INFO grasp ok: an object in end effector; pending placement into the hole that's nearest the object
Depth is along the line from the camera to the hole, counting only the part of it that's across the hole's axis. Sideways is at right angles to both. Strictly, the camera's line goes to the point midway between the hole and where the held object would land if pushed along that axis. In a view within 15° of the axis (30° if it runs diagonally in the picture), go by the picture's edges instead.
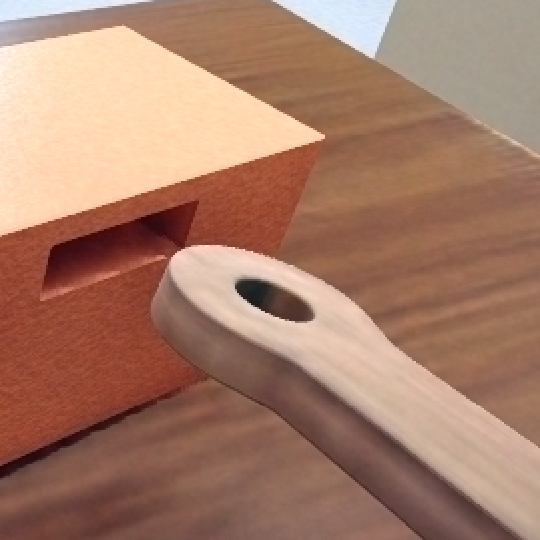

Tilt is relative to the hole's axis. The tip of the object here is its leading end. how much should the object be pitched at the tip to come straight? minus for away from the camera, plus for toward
+6°
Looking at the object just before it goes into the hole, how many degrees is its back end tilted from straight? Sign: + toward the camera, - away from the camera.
+6°
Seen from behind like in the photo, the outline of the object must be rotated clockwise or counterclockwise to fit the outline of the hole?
counterclockwise
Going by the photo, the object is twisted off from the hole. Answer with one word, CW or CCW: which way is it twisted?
CW
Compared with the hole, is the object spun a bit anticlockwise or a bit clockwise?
clockwise
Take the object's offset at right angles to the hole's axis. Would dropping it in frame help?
Yes
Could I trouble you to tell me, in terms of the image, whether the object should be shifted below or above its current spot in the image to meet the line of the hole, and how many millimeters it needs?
Below, 3.8 mm
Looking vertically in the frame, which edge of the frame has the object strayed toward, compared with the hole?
The top edge
